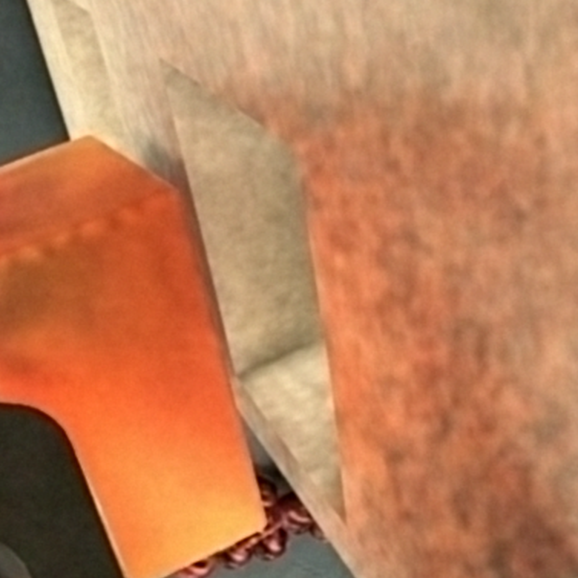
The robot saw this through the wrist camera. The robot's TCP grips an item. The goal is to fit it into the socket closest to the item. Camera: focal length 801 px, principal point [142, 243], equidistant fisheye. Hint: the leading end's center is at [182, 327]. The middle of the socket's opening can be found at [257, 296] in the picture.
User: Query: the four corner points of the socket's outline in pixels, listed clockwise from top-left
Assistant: [157, 55], [294, 148], [347, 529], [235, 376]
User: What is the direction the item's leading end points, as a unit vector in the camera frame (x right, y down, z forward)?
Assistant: [0.90, -0.38, 0.24]
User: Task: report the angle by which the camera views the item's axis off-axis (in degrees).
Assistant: 76 degrees
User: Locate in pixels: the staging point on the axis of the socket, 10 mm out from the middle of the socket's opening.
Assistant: [191, 324]
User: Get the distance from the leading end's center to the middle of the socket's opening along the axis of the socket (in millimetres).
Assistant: 8.8 mm
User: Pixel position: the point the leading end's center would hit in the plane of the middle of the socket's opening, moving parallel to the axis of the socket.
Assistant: [233, 305]
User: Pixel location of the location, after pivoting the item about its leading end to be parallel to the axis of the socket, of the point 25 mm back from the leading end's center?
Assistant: [30, 389]
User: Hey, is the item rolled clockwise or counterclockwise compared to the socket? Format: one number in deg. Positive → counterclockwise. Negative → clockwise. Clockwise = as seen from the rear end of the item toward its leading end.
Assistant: 7
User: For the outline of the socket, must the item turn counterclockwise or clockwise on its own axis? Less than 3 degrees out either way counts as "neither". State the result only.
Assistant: clockwise
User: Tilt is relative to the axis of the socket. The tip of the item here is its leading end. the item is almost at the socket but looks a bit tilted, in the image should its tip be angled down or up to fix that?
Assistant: its tip should be angled down.
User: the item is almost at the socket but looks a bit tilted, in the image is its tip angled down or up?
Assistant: its tip is angled up.
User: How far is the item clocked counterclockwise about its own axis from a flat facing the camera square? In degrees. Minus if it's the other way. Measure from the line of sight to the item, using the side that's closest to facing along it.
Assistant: -31
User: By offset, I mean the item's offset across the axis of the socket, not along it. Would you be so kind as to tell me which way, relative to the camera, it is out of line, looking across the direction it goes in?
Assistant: Away from the camera
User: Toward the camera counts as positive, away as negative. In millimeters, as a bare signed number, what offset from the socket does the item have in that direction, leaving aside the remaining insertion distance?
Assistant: -15.0
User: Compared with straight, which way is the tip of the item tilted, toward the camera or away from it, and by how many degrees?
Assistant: Away from the camera, 5°
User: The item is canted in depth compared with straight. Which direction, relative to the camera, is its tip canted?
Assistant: Away from the camera
